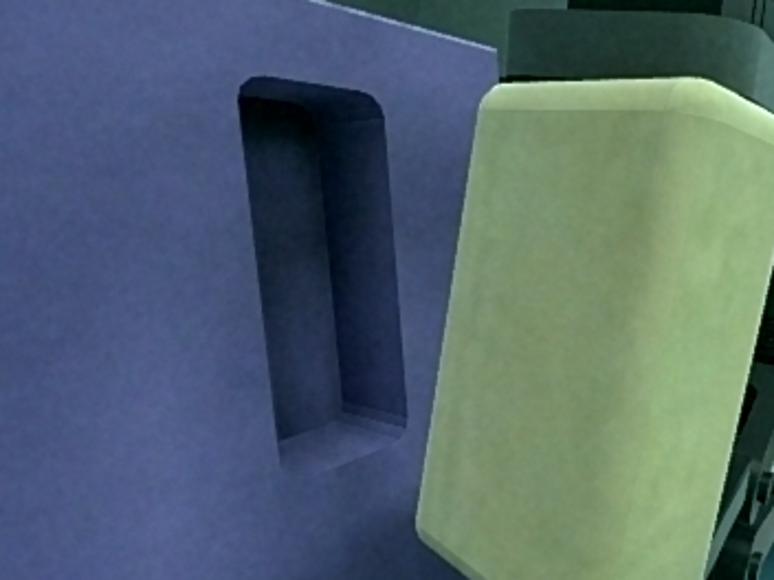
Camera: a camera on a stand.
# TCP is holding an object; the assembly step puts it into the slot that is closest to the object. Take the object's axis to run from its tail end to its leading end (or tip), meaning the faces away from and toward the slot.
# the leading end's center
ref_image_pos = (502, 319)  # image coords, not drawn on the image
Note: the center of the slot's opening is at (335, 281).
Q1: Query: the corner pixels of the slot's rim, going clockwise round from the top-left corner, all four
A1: (234, 70), (382, 94), (409, 437), (282, 488)
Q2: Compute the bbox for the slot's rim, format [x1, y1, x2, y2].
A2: [234, 70, 409, 488]
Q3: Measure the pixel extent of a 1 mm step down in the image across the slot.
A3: 8.3
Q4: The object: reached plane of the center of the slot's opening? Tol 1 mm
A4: no
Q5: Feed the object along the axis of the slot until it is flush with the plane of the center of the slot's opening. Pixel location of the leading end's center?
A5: (337, 300)
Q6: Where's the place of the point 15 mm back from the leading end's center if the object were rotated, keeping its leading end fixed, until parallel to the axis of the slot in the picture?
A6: (632, 335)
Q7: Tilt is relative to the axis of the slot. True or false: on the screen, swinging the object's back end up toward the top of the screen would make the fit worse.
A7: False
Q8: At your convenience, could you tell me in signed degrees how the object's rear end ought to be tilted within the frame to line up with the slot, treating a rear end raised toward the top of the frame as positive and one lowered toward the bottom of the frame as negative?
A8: +10°
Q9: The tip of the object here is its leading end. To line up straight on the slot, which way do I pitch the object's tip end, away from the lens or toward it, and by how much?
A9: Toward the lens, 8°
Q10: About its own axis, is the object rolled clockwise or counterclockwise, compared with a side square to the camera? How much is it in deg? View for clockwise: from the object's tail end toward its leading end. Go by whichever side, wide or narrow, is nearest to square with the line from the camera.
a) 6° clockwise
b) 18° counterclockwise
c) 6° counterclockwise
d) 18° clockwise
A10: b
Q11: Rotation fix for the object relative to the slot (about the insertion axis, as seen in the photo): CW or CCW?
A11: CCW
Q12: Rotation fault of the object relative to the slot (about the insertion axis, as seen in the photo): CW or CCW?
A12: CW
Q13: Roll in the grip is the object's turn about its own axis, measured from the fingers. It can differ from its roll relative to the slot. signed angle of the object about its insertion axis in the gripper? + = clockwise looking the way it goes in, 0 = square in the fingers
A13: +6°
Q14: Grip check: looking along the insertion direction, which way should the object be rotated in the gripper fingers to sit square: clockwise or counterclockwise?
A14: Counterclockwise
